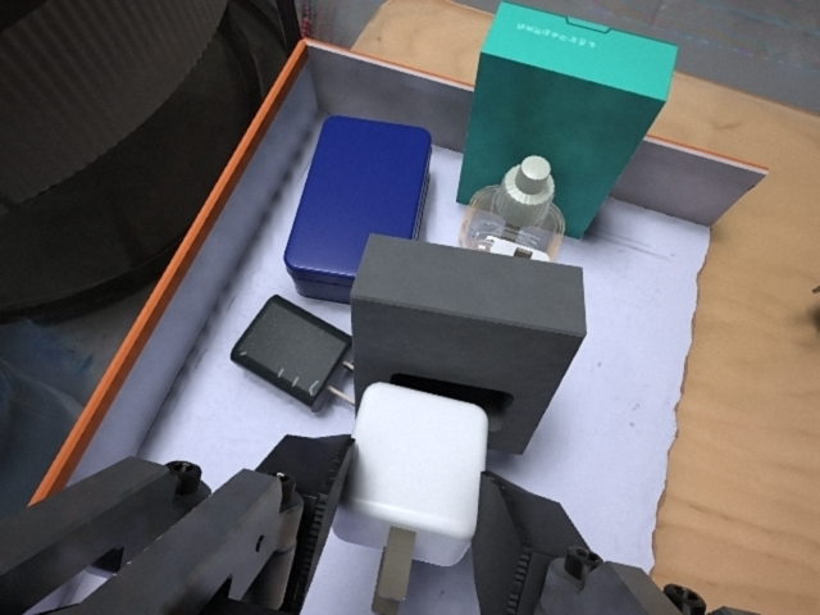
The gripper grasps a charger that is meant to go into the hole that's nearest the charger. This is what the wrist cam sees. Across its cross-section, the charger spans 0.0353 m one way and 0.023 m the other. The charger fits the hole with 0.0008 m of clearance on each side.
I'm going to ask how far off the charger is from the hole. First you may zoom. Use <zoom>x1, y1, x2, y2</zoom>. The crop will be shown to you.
<zoom>340, 195, 760, 615</zoom>
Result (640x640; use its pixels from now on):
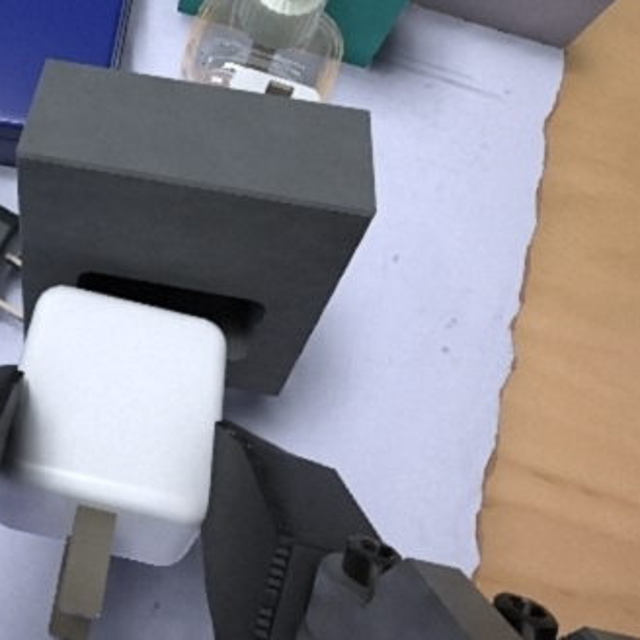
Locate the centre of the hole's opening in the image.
[165, 318]
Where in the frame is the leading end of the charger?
[127, 329]
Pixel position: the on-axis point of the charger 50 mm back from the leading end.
[75, 609]
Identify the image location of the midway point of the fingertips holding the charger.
[111, 405]
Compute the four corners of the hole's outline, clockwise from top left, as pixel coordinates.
[77, 269], [269, 303], [244, 362], [74, 331]
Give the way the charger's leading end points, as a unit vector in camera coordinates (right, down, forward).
[0.17, -0.67, 0.72]
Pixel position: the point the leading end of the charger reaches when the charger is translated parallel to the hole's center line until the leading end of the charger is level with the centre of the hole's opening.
[132, 299]
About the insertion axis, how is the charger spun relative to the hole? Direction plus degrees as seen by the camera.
CW 5°
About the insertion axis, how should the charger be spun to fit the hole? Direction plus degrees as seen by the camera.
CCW 5°
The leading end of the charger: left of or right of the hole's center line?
left
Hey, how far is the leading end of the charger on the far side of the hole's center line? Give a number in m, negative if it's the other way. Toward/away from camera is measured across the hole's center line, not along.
-0.005
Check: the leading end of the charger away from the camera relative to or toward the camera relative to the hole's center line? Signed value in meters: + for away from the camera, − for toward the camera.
-0.005
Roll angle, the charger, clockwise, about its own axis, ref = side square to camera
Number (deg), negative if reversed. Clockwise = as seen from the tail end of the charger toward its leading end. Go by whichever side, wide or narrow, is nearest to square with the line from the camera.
4
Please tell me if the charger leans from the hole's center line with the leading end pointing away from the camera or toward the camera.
away
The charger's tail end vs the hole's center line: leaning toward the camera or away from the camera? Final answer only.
toward
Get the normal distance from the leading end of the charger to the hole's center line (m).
0.009 m
